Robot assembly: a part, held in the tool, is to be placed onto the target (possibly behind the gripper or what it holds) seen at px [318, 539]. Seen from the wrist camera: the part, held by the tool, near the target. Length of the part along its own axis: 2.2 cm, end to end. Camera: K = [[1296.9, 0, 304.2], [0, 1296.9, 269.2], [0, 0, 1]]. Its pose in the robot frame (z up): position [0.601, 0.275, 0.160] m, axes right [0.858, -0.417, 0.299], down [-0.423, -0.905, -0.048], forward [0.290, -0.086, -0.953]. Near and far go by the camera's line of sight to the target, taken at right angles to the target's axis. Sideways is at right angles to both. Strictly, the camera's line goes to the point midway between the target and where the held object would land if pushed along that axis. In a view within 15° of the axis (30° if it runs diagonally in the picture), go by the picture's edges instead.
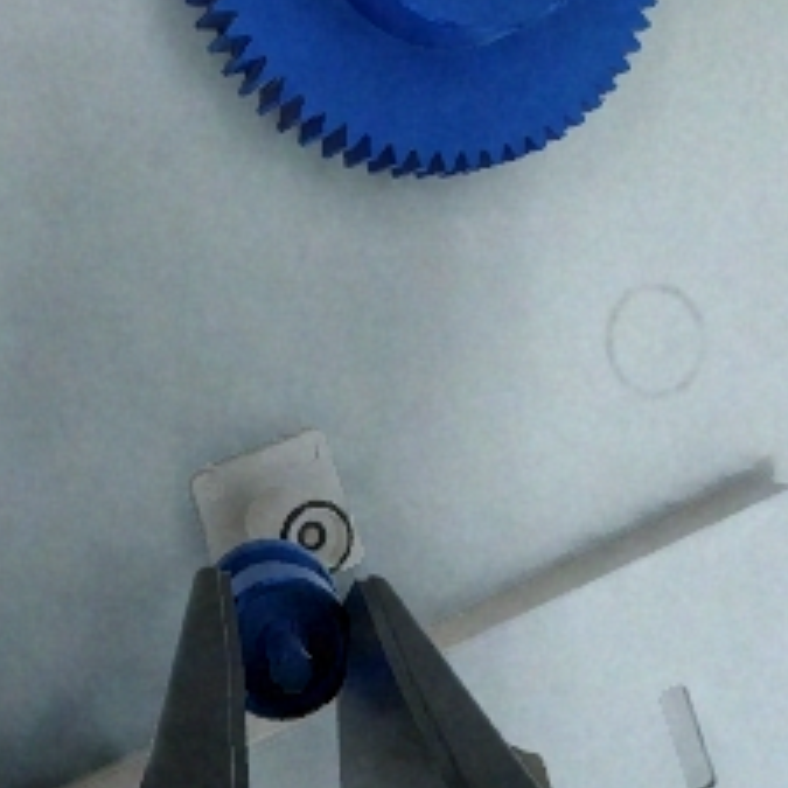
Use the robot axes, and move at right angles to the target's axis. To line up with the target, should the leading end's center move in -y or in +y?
+y
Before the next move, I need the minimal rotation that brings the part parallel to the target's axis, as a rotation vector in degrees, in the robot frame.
[2, 10, 0]
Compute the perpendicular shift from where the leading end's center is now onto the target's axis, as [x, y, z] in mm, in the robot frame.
[8.8, 2.6, 0.0]
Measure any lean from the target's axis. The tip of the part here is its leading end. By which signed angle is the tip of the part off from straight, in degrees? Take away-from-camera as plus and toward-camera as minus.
+6.8°
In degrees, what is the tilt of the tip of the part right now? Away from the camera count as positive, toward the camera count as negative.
+6.8°
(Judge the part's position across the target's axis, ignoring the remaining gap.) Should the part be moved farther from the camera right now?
Yes
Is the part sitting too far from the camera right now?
No
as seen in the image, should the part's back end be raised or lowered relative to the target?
it should be raised.
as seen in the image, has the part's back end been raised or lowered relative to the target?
it's been lowered.
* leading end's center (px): [267, 607]
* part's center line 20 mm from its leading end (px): [290, 666]
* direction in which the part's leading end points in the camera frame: [-0.13, 0.00, 0.99]
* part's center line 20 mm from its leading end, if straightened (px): [328, 652]
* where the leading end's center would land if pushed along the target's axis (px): [257, 600]
